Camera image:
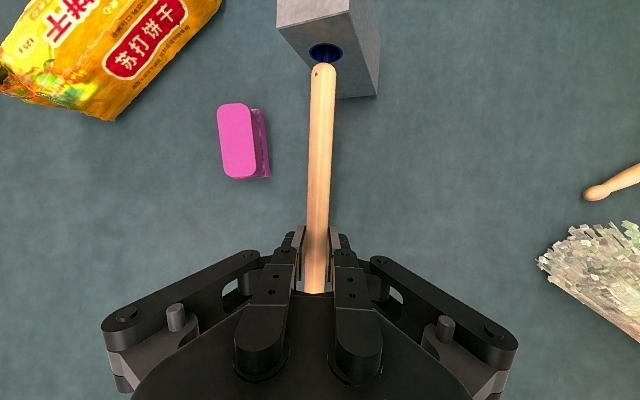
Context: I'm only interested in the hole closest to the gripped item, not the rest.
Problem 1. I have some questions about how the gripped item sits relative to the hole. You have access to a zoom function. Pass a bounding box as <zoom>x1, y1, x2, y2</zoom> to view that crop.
<zoom>240, 0, 400, 160</zoom>
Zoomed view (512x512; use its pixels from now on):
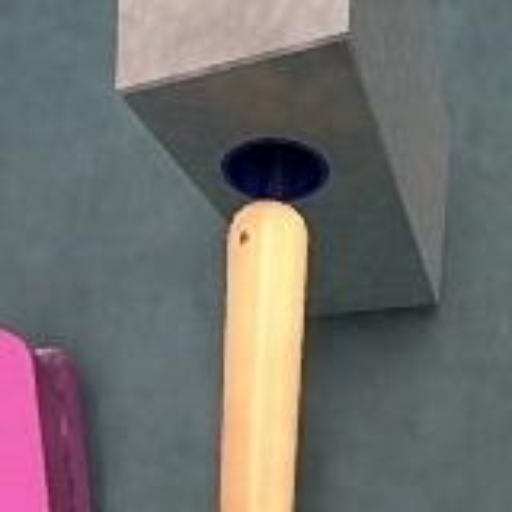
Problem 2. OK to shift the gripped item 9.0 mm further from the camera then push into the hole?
No. Tilt the gripped item's back end 7° nearer to the camera, pivoting on its leading end. Then make that move, and push it straight in.
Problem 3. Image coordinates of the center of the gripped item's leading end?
(269, 206)
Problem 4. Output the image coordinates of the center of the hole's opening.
(275, 172)
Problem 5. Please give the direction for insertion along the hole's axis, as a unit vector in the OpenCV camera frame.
[0.05, -0.99, -0.10]
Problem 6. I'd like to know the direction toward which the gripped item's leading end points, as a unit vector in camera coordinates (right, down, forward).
[0.05, -0.97, -0.23]
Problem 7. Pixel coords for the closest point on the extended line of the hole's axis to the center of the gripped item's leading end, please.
(272, 230)
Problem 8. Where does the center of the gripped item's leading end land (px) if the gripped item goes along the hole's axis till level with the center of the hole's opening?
(272, 143)
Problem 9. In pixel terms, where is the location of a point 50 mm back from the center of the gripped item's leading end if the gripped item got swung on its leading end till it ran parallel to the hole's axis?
(256, 477)
